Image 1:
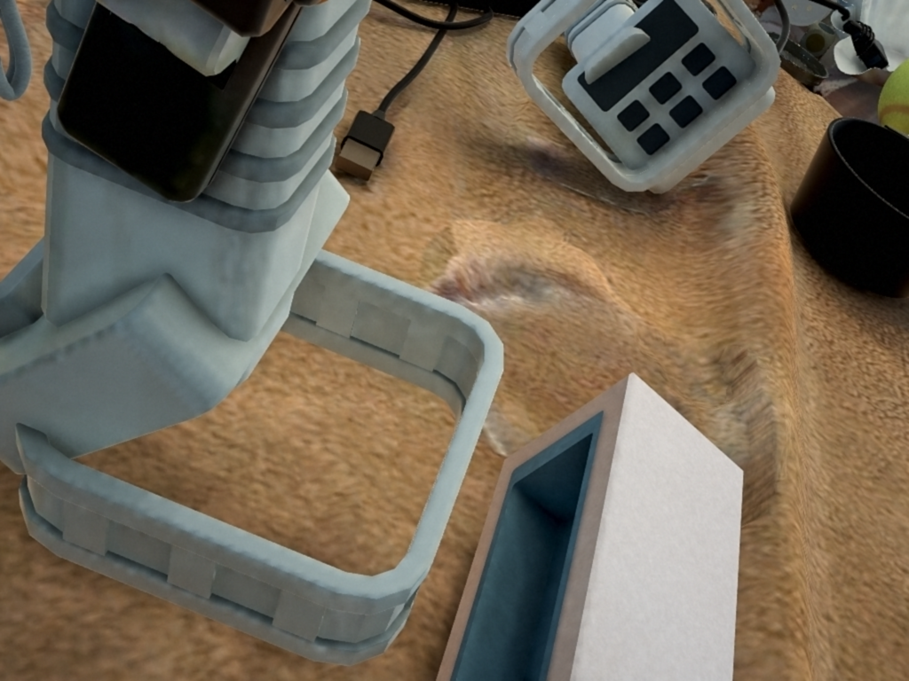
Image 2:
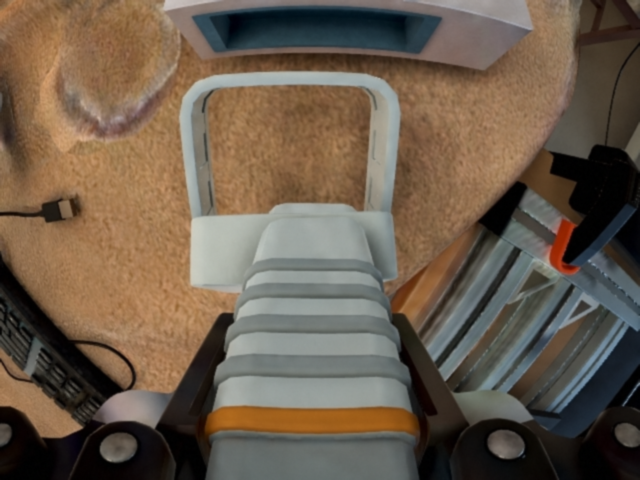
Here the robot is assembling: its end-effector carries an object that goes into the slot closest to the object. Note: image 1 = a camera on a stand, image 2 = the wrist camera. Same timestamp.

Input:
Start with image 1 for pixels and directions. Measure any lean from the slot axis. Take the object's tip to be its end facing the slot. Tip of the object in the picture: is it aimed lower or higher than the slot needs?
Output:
higher
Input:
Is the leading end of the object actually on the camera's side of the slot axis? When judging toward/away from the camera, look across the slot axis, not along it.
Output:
no
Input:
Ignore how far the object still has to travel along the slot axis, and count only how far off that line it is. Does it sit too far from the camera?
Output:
Yes.
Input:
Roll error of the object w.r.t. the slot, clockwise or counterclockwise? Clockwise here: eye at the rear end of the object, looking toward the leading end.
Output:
clockwise
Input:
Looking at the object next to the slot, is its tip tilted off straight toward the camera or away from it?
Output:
Its tip is tilted off toward the camera.
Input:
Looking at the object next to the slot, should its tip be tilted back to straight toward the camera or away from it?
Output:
Its tip should be tilted back away from the camera.
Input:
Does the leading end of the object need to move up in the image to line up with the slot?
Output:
no
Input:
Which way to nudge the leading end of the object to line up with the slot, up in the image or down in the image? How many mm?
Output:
down, 7 mm
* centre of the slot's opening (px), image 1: (518, 589)
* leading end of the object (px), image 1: (455, 492)
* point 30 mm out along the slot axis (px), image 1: (402, 497)
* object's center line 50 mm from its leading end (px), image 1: (220, 397)
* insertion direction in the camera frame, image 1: [0.74, 0.63, 0.24]
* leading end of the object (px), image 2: (289, 72)
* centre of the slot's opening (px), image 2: (316, 28)
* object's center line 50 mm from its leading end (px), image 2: (290, 199)
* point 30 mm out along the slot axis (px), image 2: (315, 97)
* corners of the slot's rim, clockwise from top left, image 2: (208, 16), (425, 17), (407, 50), (226, 49)
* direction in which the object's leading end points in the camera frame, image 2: [0.02, -0.88, -0.48]
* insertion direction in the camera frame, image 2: [0.01, -1.00, -0.08]
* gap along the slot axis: 20 mm
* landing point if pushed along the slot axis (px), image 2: (292, 27)
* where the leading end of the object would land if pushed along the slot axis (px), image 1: (530, 553)
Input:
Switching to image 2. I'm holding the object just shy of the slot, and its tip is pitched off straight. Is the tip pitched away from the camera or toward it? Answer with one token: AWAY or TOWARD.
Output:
TOWARD
